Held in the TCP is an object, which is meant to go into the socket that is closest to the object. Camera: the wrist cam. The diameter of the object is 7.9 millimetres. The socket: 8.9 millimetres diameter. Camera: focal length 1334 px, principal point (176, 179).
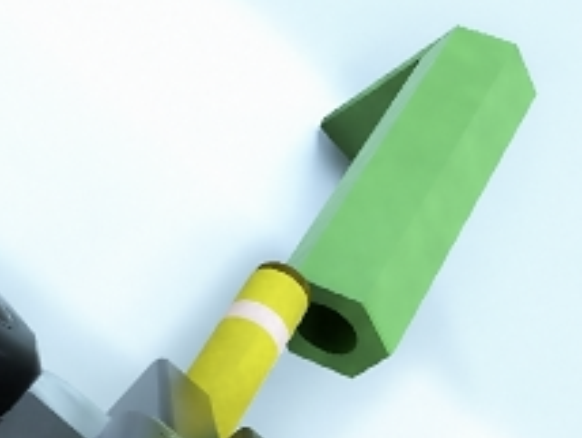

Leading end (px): (283, 283)
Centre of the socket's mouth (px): (324, 328)
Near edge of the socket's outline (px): (336, 311)
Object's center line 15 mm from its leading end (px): (230, 369)
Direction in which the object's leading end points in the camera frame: [0.46, -0.59, 0.66]
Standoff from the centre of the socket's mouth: 2 mm
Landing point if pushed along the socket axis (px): (292, 270)
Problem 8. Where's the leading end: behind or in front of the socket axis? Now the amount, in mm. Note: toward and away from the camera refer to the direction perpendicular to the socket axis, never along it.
In front, 7 mm
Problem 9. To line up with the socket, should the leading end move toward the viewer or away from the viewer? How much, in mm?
Away, 7 mm
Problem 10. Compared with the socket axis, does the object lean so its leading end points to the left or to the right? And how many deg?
Left, 1.0°
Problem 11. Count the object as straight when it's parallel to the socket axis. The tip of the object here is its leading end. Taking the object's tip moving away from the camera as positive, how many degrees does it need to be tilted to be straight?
-4.1°
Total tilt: 4.3°
